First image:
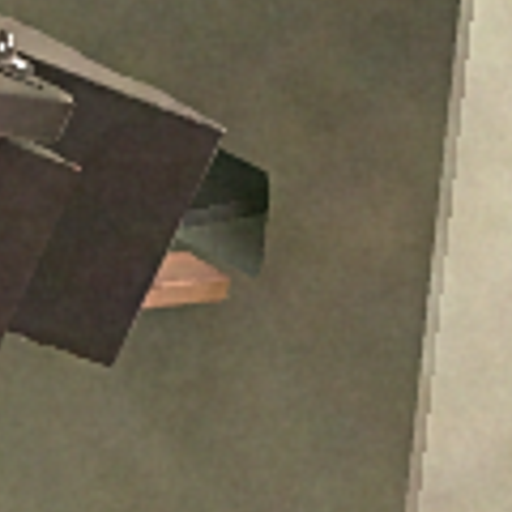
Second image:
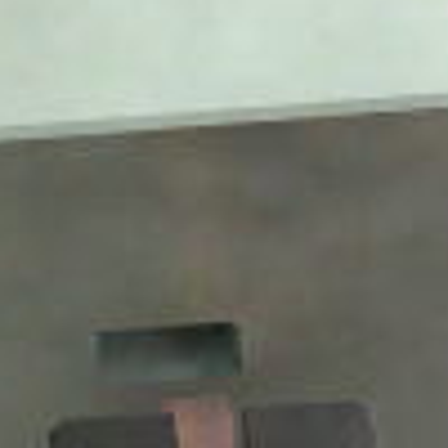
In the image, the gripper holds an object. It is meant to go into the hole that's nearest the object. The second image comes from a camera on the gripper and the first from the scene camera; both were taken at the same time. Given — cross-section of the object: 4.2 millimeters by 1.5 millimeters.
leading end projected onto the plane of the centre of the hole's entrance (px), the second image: (193, 383)
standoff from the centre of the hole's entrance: 1.4 mm
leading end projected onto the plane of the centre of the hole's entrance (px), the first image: (226, 272)
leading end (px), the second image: (195, 403)
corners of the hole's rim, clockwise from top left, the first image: (172, 122), (271, 174), (260, 281), (162, 229)
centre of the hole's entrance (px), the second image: (166, 354)
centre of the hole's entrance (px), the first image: (216, 201)
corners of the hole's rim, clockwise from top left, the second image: (88, 332), (239, 321), (242, 375), (95, 386)
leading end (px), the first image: (207, 275)
